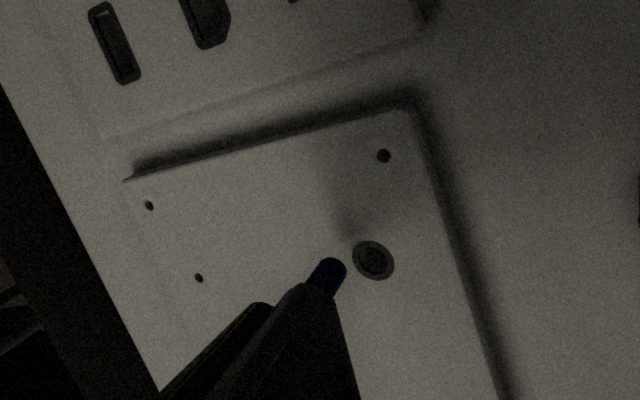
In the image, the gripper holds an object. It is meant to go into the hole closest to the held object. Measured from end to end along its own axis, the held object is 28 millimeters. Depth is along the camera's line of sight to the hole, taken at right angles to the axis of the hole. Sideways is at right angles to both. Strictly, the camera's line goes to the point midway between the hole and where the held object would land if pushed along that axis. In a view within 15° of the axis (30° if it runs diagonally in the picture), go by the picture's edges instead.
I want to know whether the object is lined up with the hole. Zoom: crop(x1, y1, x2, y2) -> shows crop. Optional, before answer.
crop(290, 190, 420, 320)
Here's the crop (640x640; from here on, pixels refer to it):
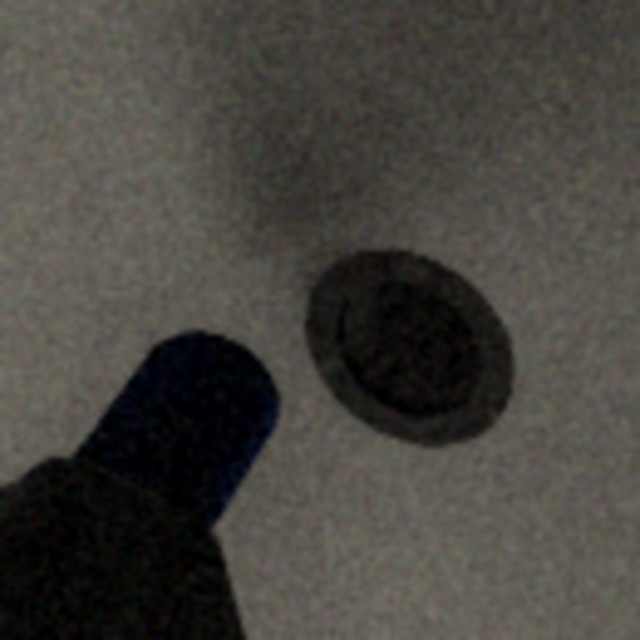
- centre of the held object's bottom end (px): [209, 393]
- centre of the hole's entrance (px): [407, 349]
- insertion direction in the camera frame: [0.46, -0.41, 0.79]
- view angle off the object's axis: 34 deg
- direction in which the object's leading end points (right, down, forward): [0.34, -0.36, 0.87]
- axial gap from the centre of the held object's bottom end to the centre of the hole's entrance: 9.0 mm
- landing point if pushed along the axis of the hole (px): [277, 315]
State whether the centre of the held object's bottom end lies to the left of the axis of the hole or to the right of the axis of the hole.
left
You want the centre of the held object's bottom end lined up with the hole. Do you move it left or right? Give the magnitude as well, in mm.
right, 7.0 mm
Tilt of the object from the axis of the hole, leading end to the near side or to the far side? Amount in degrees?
far side, 8 deg
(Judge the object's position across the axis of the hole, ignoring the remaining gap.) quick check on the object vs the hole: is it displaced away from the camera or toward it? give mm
away from the camera, 4.2 mm
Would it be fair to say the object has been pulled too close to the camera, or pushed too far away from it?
pushed
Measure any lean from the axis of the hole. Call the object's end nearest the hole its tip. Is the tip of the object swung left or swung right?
It's swung left.
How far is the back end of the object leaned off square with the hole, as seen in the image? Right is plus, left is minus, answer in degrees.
4°
